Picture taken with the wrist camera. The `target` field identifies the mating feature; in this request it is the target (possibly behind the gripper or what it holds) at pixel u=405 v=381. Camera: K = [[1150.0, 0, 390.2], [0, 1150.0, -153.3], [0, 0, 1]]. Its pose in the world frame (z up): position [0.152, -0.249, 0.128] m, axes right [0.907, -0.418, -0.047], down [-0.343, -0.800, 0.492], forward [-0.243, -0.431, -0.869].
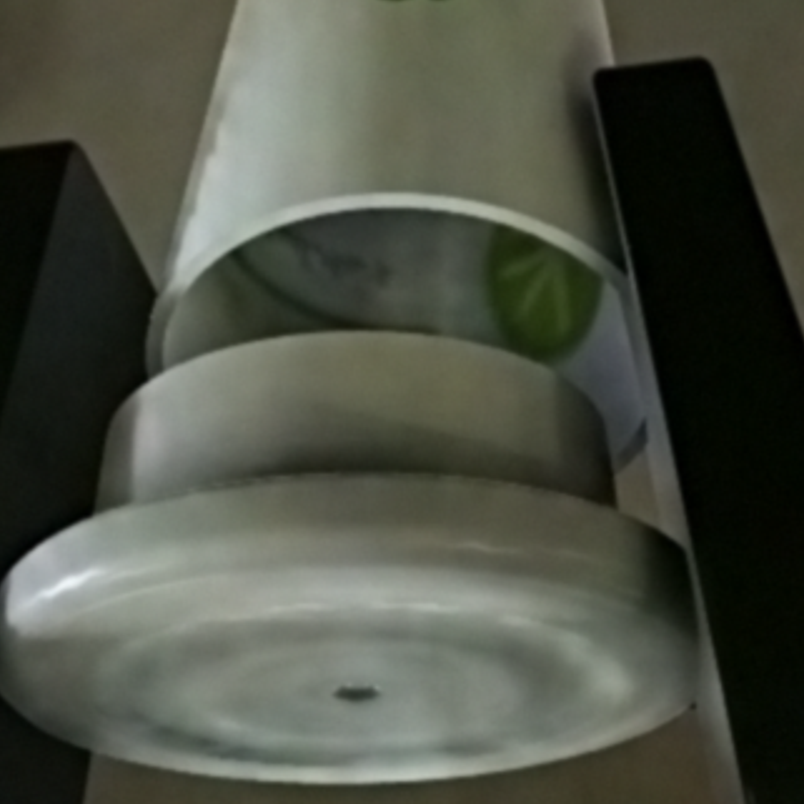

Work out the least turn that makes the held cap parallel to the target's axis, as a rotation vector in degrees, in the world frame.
[-11, 1, 0]
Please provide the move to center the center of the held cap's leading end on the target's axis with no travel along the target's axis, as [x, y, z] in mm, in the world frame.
[3.0, 0.6, 0.0]
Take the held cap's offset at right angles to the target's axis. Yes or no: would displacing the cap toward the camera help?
Yes
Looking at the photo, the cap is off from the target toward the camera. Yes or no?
No
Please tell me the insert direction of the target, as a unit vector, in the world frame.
[0.00, 0.00, -1.00]
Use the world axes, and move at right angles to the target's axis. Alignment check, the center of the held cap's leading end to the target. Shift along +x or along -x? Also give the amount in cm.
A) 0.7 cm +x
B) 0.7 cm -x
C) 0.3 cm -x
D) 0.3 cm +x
D
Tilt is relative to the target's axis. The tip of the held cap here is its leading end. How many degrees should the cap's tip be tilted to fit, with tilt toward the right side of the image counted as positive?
4°
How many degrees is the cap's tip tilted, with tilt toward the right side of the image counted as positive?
-4°
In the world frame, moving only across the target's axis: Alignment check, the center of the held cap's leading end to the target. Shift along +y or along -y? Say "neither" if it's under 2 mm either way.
neither
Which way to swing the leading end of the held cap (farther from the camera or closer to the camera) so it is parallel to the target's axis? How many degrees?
10° farther
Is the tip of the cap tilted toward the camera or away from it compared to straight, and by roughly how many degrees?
Toward the camera, 10°
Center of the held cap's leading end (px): [358, 455]
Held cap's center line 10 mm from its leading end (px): [356, 671]
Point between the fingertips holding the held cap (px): [361, 187]
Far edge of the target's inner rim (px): [395, 523]
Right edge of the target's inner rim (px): [652, 398]
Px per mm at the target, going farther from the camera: 11.3
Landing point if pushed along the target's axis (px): [362, 399]
